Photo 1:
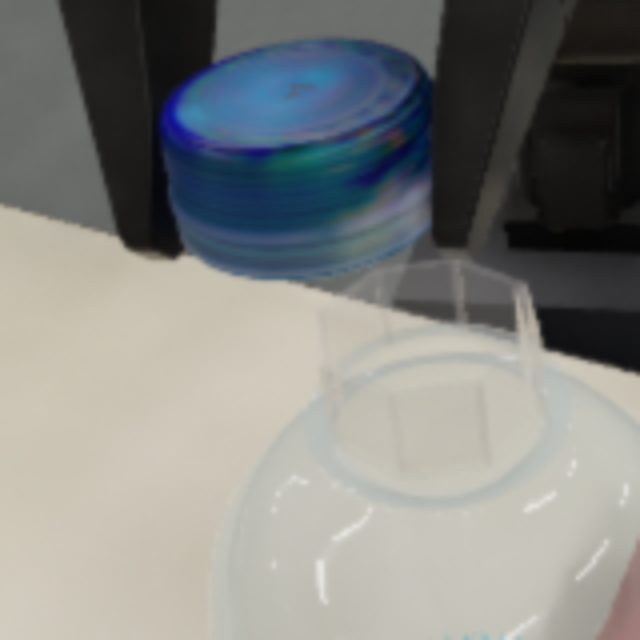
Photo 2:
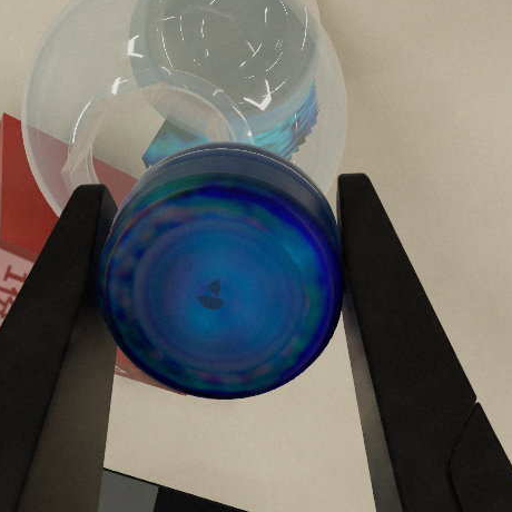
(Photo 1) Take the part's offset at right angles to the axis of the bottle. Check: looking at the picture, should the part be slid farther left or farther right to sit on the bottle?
Farther right
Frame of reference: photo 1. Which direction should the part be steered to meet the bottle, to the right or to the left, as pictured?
It should be steered to the right.
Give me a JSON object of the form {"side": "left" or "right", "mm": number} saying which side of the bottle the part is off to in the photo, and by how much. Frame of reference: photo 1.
{"side": "left", "mm": 10.9}
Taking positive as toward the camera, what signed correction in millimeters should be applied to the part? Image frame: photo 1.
+9.7 mm
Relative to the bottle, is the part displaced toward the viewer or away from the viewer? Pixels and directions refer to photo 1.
Away from the viewer
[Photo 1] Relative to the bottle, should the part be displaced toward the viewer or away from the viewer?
Toward the viewer
